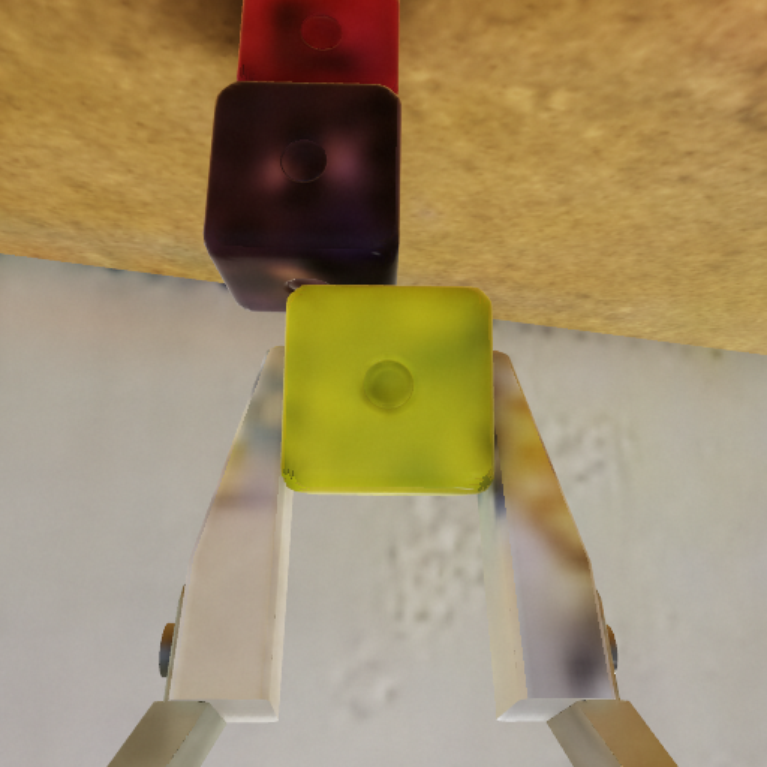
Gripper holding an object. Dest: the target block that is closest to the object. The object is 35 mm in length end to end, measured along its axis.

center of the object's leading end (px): (388, 309)
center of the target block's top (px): (308, 288)
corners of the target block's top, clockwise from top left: (202, 250), (395, 254), (391, 318), (239, 314)
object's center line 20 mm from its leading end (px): (387, 411)
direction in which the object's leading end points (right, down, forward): [0.01, -0.99, 0.17]
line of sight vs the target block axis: 69°
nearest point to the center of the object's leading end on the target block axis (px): (307, 313)
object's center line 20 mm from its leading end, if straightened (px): (386, 410)
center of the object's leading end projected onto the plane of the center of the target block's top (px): (389, 282)
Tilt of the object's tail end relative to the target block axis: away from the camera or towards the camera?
away
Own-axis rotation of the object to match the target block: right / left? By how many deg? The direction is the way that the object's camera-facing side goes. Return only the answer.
0°
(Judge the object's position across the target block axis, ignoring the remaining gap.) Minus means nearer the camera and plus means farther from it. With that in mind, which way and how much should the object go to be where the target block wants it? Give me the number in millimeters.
+5 mm
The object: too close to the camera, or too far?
Too close
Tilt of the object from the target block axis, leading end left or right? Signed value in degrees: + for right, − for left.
-1
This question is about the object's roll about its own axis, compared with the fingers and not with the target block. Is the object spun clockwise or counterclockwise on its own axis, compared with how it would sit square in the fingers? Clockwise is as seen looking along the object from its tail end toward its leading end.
counterclockwise
